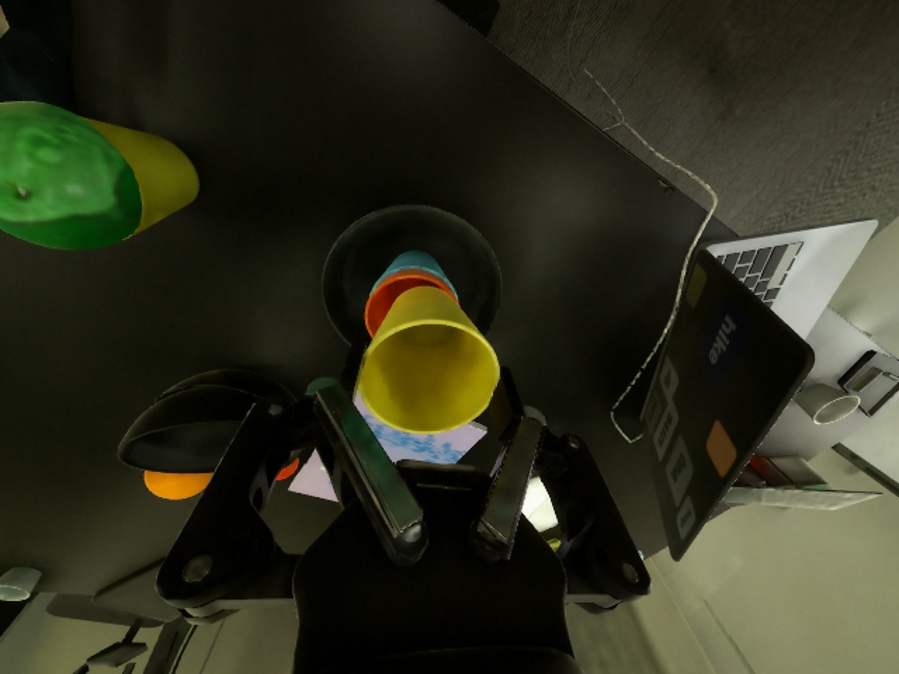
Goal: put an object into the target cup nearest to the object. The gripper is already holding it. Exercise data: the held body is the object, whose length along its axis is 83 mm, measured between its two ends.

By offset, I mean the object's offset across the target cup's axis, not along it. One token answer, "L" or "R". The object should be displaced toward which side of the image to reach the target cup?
L
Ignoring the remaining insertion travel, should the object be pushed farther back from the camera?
Yes.
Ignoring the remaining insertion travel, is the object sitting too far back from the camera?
No.
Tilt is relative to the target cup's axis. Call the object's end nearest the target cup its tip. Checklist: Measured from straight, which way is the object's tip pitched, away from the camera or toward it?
The tip is pitched 3° away from the camera.
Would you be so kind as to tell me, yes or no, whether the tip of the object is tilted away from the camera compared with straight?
Yes
